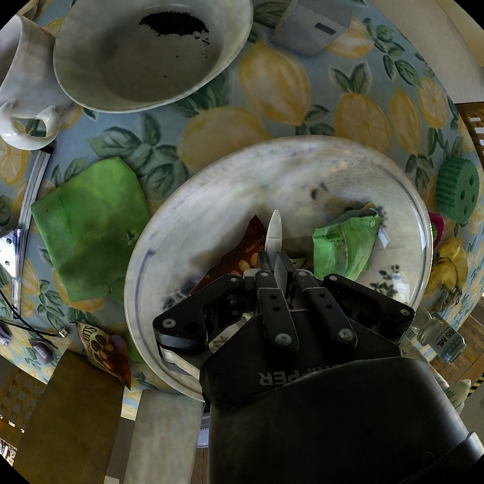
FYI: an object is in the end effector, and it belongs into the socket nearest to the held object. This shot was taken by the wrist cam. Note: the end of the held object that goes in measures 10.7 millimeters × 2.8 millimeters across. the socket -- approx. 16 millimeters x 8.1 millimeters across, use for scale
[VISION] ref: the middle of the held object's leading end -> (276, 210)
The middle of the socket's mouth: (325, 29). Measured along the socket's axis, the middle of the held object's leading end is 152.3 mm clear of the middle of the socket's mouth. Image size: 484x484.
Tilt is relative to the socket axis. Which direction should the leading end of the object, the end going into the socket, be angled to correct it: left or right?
right
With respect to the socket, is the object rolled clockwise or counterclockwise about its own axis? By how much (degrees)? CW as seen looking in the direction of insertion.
Unclear from this view: probably between 9° clockwise and 23° counterclockwise. I'd look again from closer, or from another side.
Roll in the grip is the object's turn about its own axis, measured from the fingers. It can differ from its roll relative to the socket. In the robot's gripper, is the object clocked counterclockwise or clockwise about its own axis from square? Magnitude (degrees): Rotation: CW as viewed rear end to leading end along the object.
Unclear from this view: somewhere between 29° clockwise and 3° counterclockwise. I'd look again from closer, or from another side.
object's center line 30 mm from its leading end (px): (272, 248)
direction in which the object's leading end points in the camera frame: [0.05, -0.93, -0.36]
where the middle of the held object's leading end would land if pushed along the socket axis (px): (325, 29)
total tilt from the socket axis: 11°
